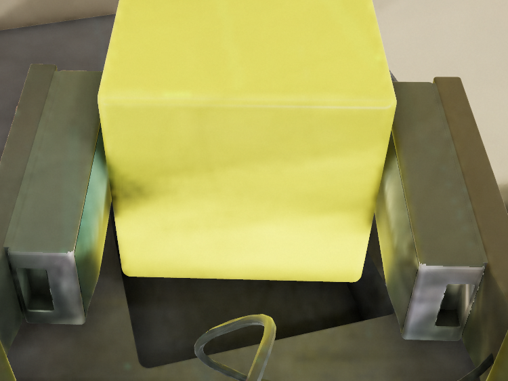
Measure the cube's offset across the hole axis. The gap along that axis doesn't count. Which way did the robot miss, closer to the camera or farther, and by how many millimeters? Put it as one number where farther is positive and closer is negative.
+10.1 mm

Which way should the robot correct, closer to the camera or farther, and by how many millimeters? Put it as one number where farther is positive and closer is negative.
-10.1 mm

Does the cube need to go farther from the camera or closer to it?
Closer to the camera, by 10.1 mm.

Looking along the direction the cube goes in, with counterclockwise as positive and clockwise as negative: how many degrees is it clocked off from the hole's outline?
-16°
